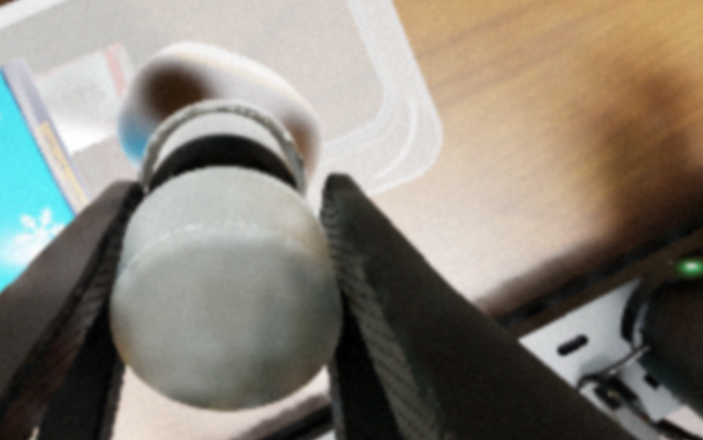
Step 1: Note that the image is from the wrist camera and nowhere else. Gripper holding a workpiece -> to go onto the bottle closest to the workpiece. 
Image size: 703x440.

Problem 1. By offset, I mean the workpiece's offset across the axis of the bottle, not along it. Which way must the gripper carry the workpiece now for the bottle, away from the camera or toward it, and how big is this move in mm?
Toward the camera, 5.5 mm.
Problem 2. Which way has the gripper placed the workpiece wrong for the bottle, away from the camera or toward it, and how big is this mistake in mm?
Away from the camera, 5.5 mm.
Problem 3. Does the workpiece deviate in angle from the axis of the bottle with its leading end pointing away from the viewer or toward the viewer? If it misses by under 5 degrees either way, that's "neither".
toward
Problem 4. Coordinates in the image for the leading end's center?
(225, 257)
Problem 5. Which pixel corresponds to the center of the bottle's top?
(222, 211)
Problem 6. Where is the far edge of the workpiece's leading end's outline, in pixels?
(228, 339)
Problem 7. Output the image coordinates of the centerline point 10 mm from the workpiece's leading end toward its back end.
(225, 305)
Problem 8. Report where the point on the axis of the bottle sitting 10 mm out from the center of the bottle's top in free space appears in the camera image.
(223, 237)
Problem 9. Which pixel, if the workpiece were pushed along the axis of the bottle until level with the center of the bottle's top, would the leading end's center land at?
(224, 246)
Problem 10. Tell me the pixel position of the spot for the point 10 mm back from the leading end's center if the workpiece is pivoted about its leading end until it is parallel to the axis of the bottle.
(226, 289)
